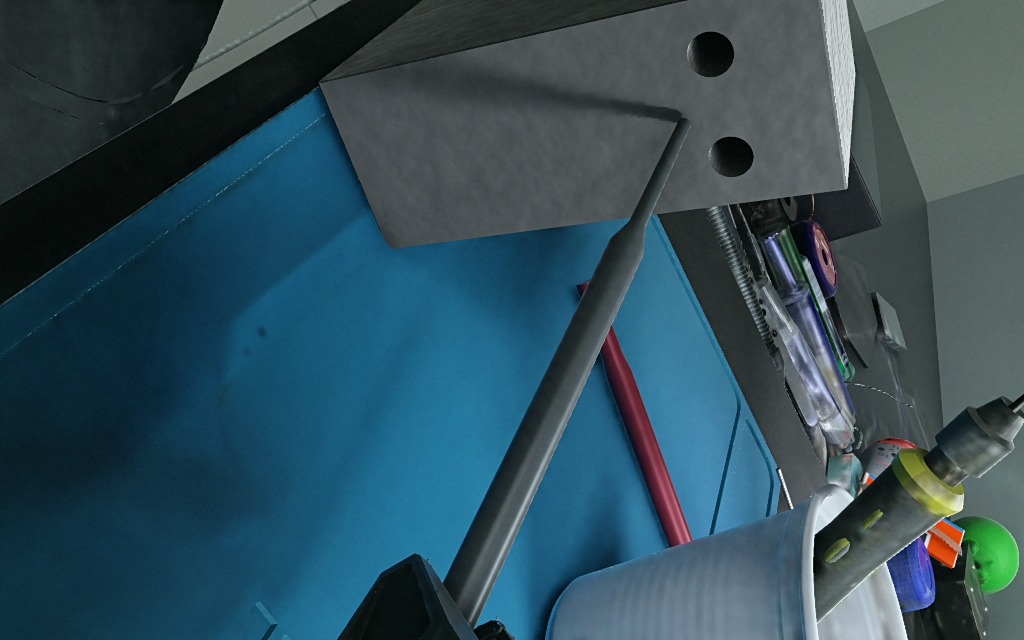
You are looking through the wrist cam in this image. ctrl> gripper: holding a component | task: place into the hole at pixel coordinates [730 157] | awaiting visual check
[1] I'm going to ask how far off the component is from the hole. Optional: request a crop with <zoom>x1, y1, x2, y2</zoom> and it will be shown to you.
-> <zoom>570, 0, 800, 230</zoom>
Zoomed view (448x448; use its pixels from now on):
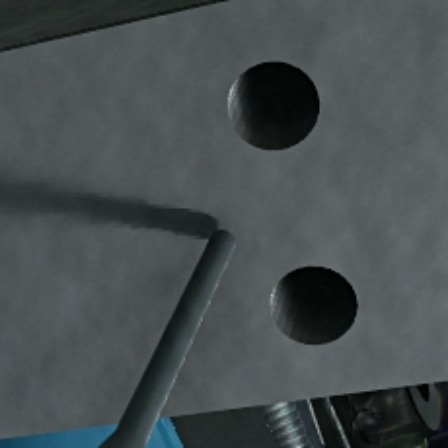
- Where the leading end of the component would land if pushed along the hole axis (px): (226, 233)
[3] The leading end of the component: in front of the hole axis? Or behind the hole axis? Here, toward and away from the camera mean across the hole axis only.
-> In front
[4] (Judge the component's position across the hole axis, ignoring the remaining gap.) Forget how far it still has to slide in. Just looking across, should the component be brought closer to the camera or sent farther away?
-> farther away
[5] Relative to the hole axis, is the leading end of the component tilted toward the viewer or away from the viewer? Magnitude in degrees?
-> 14° toward
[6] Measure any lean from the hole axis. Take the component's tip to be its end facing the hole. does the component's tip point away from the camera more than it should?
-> no
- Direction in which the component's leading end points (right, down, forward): [0.39, -0.72, 0.58]
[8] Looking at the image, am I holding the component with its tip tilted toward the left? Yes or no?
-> No
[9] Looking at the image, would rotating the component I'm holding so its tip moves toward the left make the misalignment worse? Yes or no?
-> No
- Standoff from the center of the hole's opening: 2 mm
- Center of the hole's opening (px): (313, 306)
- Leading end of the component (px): (223, 240)
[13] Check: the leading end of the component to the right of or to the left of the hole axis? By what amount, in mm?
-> 10 mm left
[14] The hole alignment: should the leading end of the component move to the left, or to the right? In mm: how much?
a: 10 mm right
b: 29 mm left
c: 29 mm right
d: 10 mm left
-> a
